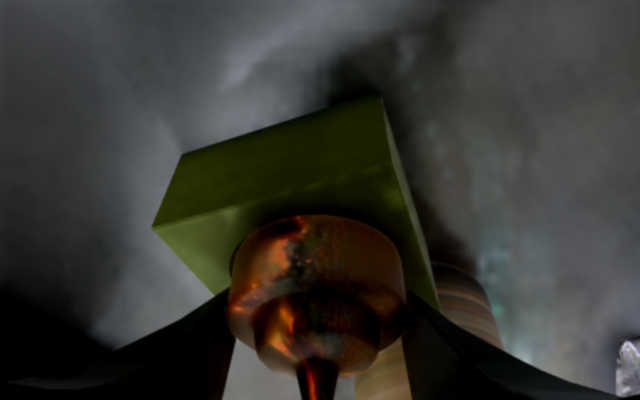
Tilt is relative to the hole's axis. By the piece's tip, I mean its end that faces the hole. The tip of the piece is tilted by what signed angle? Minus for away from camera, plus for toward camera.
+2°
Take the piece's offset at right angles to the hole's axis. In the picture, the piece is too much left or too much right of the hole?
Too much right
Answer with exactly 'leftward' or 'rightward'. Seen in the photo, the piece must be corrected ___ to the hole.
leftward
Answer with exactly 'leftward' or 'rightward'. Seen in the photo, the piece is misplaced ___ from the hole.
rightward
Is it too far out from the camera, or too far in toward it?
Too far in toward the camera, 7 mm.
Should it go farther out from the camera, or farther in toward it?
Farther out from the camera, 7 mm.
